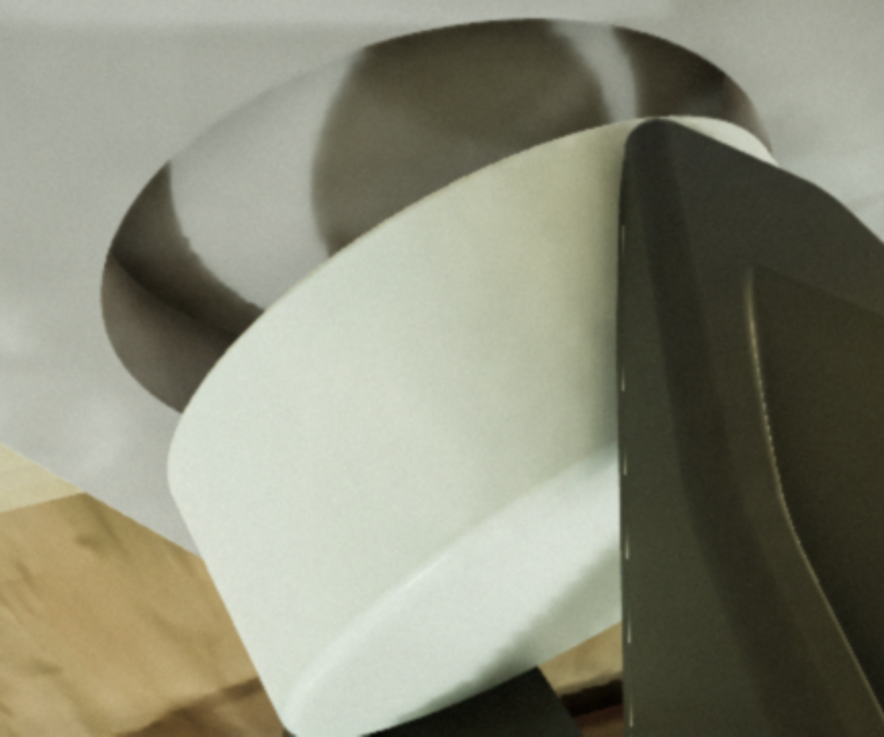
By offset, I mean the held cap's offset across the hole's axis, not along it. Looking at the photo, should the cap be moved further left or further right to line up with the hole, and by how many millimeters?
Further left, 1 mm

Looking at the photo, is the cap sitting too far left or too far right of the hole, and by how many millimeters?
Too far right, 1 mm

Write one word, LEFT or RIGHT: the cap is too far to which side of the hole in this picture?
RIGHT

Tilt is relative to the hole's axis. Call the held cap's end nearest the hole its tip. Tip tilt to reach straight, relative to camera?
8.5° away from the camera.

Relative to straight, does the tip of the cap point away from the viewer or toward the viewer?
toward

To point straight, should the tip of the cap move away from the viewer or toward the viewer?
away

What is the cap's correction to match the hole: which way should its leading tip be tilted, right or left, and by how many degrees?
Right, 13.0 degrees
